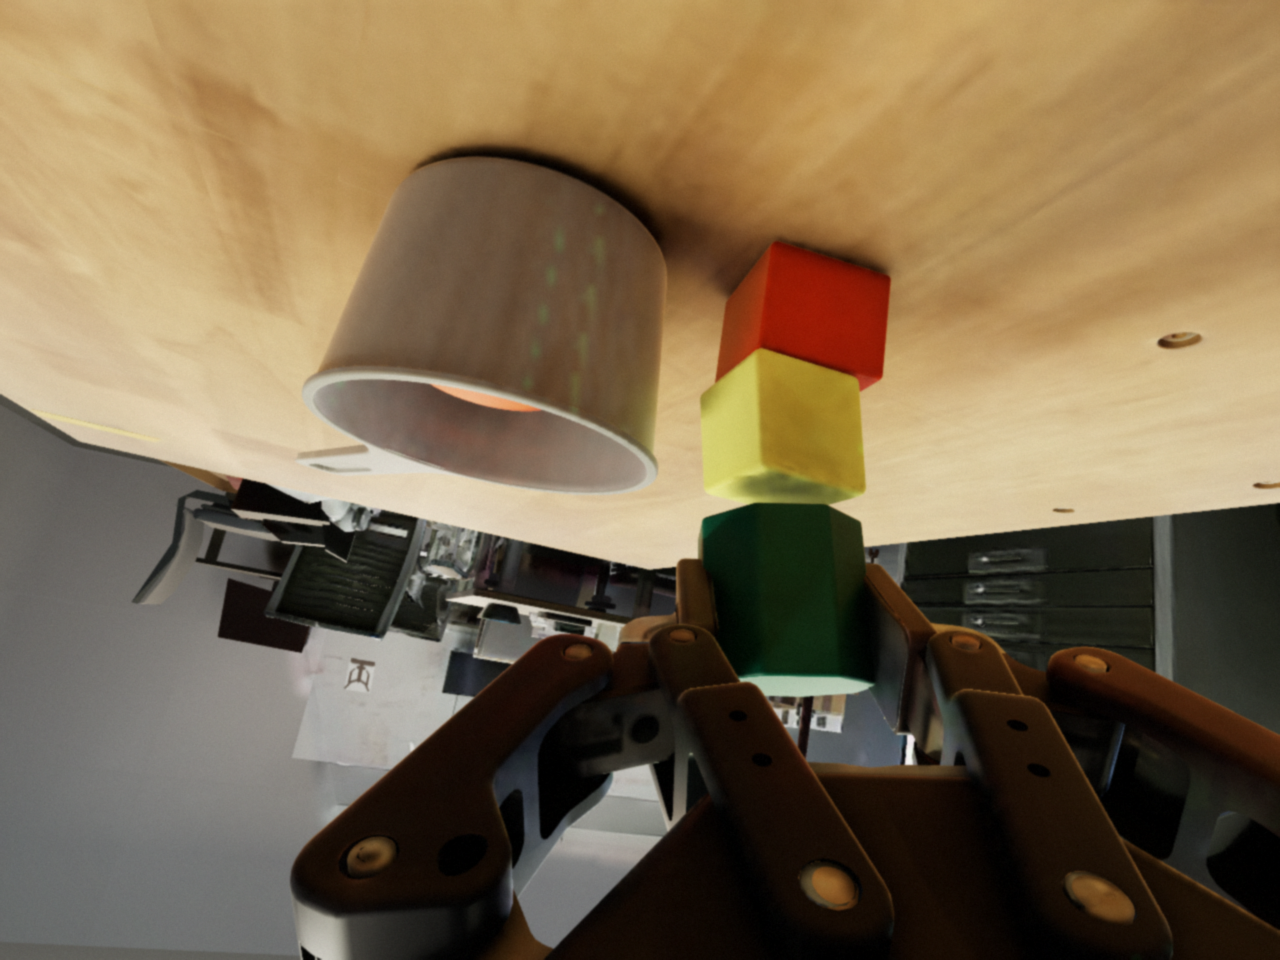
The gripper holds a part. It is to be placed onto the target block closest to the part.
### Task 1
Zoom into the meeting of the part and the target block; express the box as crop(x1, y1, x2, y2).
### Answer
crop(590, 370, 970, 750)
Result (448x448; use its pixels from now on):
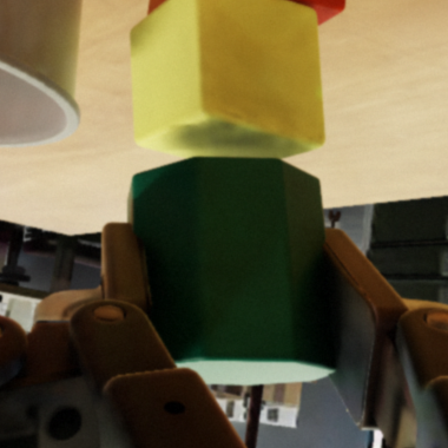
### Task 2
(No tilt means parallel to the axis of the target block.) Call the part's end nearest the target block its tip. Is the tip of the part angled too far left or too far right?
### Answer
Too far left
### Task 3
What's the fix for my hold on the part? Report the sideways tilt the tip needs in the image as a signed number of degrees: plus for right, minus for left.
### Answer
10°
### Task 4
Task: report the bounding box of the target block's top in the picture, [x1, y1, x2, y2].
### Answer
[132, 117, 327, 173]
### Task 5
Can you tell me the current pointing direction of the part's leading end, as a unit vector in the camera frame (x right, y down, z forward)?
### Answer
[0.02, -0.92, 0.40]
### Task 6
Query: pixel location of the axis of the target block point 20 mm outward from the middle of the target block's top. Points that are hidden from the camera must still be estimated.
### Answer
[211, 241]
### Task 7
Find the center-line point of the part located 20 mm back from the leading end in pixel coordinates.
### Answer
[224, 283]
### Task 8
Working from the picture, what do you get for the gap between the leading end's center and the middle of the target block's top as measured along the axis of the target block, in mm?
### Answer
9
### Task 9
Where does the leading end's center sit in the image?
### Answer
[219, 188]
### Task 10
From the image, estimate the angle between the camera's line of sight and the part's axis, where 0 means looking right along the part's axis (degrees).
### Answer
71
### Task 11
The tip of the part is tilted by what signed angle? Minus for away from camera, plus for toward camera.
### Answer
-8°
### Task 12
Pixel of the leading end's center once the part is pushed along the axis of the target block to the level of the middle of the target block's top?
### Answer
[224, 147]
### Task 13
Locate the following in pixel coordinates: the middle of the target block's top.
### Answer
[222, 148]
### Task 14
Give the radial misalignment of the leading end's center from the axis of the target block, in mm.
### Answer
1
